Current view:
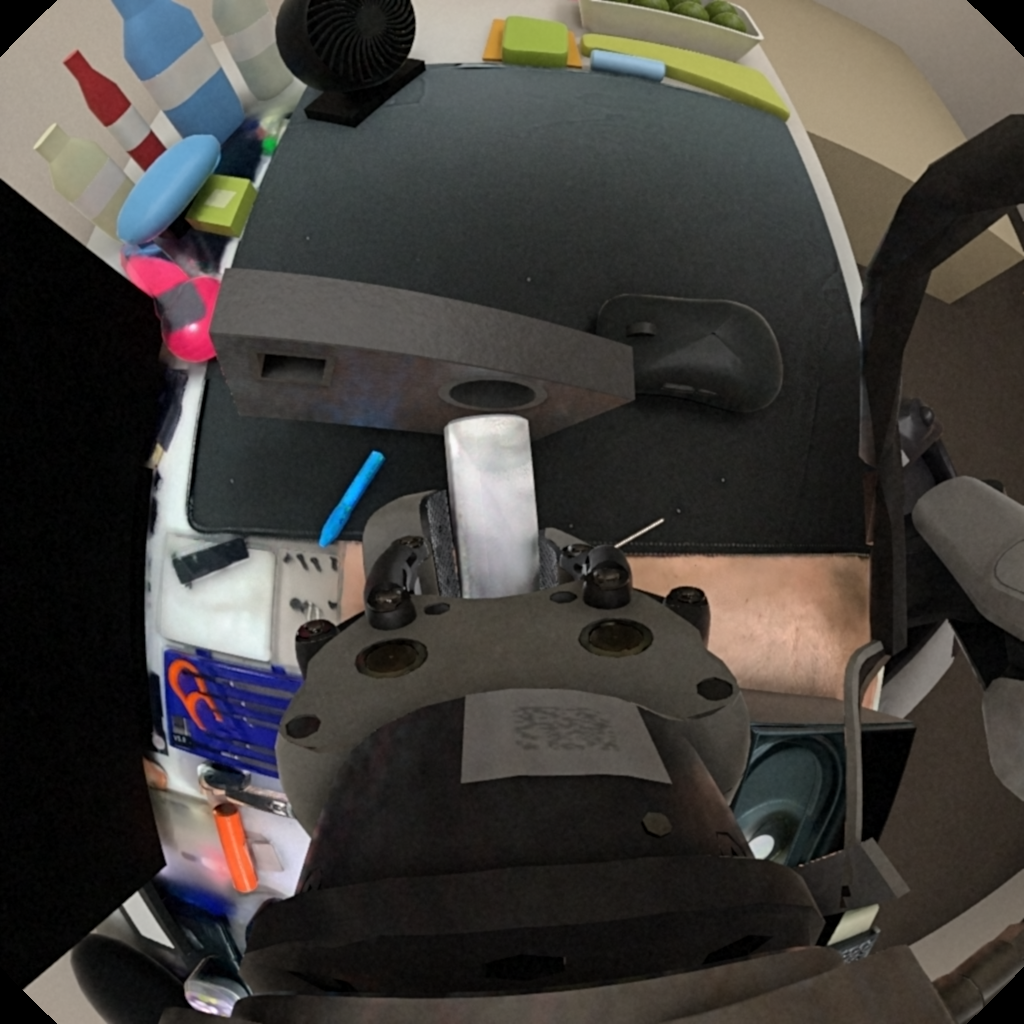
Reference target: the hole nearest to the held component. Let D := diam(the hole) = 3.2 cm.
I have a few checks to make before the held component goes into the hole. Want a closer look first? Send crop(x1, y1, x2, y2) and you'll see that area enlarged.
crop(340, 300, 680, 640)
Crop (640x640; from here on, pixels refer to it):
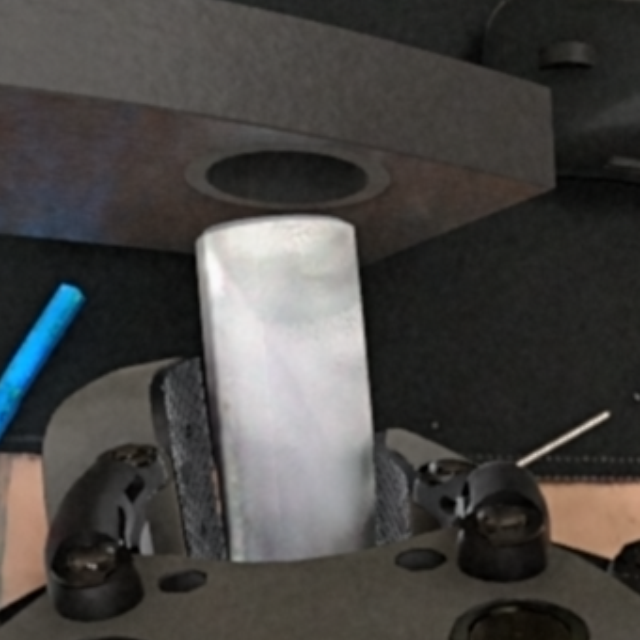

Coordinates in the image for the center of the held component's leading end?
(273, 224)

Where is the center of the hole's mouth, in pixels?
(287, 179)

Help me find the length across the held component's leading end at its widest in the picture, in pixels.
146

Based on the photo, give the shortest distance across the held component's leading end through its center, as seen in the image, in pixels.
26

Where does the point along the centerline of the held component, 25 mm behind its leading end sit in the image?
(284, 352)

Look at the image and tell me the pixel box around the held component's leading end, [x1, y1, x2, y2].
[200, 208, 345, 237]

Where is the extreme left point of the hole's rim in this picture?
(204, 177)

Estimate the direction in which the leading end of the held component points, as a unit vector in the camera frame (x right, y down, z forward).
[-0.09, -1.00, -0.02]

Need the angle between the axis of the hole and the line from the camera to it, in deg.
71

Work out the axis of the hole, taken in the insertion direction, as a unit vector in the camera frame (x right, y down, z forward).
[0.02, -1.00, 0.08]

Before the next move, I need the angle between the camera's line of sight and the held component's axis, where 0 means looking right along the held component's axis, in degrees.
80

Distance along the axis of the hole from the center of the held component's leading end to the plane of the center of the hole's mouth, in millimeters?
8.7 mm

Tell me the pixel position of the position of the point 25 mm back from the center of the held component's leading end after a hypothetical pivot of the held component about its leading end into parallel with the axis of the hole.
(269, 351)

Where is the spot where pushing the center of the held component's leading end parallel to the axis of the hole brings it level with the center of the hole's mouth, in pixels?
(275, 181)

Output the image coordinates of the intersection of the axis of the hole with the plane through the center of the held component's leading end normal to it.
(285, 222)

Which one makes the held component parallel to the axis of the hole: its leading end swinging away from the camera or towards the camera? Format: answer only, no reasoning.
away

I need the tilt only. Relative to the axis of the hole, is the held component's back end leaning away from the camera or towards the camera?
away

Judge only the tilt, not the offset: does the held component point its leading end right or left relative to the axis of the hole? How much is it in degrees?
7 deg left

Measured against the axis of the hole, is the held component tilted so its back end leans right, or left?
right

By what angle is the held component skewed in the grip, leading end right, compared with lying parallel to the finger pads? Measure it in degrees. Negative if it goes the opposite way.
+1

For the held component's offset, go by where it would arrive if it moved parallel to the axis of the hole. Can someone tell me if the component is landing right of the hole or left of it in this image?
It's landing left of it.
